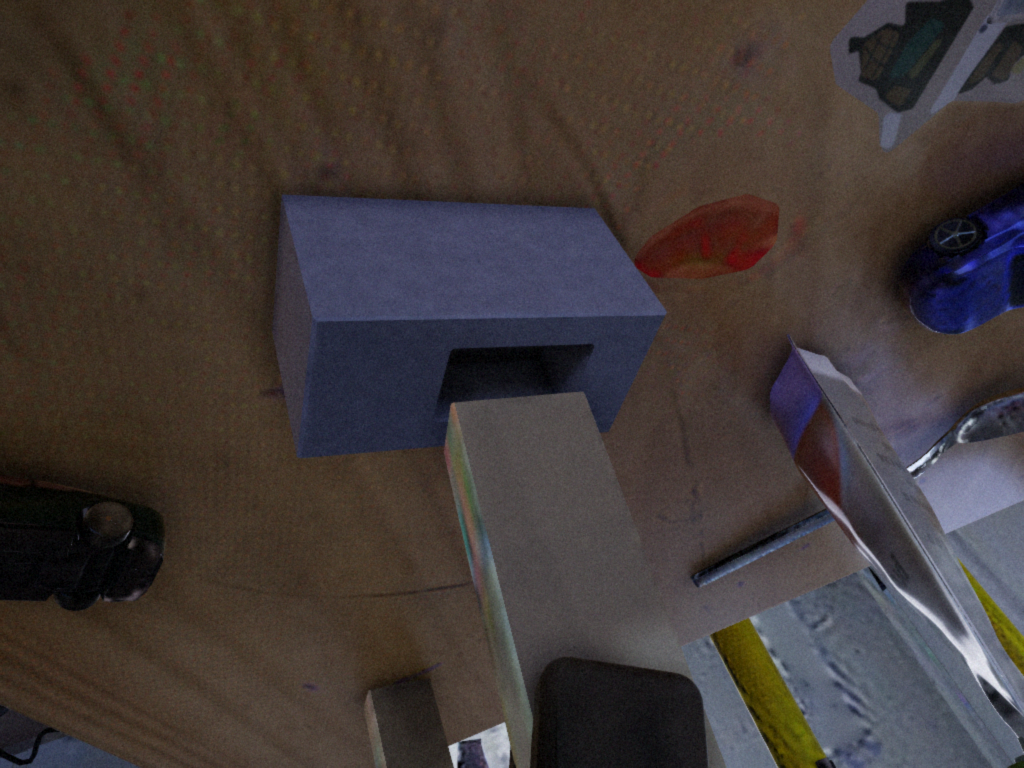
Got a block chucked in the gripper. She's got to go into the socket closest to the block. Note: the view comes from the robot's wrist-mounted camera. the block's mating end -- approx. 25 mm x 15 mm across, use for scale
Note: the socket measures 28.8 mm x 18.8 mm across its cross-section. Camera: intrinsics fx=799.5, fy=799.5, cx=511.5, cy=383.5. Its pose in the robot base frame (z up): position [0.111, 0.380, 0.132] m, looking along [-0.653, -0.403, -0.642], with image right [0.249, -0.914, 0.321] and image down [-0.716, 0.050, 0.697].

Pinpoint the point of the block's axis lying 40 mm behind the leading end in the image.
[571, 625]
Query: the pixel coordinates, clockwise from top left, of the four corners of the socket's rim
[451, 348], [595, 343], [566, 413], [431, 422]
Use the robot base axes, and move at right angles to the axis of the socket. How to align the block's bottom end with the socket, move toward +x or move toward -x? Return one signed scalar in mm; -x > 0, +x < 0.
-3.1
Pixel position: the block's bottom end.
[512, 421]
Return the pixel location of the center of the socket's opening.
[513, 383]
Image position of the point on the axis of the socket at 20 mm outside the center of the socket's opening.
[550, 464]
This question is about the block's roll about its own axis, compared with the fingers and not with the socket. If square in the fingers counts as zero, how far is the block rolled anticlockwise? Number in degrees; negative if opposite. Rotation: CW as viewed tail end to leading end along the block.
1
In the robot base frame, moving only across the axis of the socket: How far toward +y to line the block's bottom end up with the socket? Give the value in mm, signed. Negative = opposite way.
-1.7
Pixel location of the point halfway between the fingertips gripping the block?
[598, 704]
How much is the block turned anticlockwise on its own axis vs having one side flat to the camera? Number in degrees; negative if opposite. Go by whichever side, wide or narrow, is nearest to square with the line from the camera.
-18
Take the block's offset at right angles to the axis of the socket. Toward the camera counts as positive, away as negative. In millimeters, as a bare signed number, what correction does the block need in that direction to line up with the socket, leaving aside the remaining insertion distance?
1.8
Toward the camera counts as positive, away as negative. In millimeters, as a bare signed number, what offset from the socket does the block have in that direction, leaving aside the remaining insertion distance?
-1.8
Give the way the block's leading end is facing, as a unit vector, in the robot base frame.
[0.09, -0.08, -0.99]
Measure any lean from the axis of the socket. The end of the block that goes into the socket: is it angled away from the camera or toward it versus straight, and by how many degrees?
Toward the camera, 2°
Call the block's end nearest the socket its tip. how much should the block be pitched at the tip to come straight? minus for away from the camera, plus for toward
-2°
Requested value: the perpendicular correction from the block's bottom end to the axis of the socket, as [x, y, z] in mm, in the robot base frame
[3.1, -1.7, 0.0]
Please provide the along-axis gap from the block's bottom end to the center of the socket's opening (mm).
6.7 mm
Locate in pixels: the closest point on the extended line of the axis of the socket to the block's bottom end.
[525, 409]
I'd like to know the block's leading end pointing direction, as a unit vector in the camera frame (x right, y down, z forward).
[-0.23, -0.76, 0.61]
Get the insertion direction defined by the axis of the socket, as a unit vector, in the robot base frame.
[0.00, 0.00, -1.00]
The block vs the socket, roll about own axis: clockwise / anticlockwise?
Anticlockwise
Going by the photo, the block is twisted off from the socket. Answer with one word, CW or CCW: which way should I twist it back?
CW
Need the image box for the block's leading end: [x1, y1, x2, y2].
[442, 389, 584, 451]
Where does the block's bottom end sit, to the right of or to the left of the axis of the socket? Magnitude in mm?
Left, 3.0 mm
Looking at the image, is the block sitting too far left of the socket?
Yes
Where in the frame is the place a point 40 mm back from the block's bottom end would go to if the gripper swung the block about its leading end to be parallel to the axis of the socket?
[597, 612]
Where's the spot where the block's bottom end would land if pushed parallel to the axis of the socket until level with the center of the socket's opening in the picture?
[501, 395]
